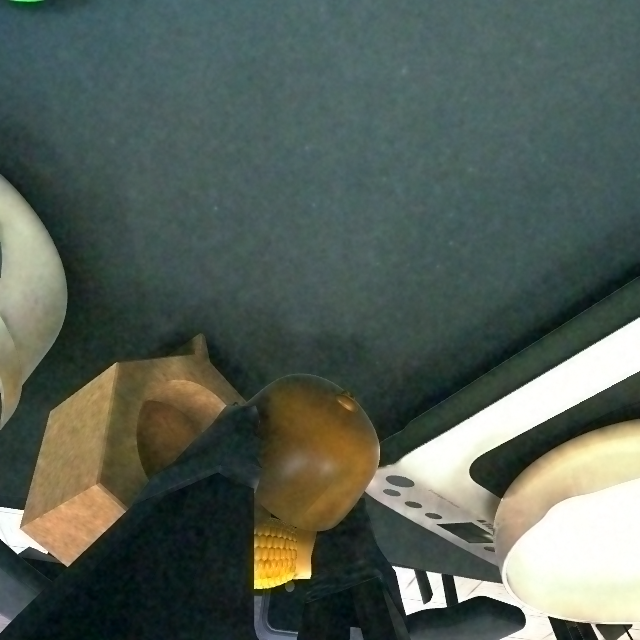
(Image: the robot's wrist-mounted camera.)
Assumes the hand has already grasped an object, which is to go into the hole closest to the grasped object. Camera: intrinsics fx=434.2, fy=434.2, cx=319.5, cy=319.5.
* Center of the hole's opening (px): (200, 444)
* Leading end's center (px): (286, 466)
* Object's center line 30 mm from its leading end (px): (350, 401)
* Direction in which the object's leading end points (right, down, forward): [-0.64, 0.72, 0.27]
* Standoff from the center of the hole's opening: 32.0 mm
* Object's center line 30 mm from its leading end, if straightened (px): (366, 428)
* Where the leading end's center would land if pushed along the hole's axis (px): (214, 499)
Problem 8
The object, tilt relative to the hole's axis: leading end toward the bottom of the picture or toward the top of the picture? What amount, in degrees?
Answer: Down, 17°
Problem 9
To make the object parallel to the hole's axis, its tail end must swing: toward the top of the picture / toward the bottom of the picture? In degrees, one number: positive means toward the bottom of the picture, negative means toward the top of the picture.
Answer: 17
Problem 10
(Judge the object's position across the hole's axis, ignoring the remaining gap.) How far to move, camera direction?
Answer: 3.6 mm away from the camera.
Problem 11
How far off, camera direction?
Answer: 3.6 mm too close to the camera.
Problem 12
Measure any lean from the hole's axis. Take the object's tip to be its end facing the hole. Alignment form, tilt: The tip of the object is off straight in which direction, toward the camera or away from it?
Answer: The tip is off straight by 3° toward the camera.
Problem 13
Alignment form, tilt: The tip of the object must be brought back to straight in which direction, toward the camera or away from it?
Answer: The tip must be brought back 3° away from the camera.
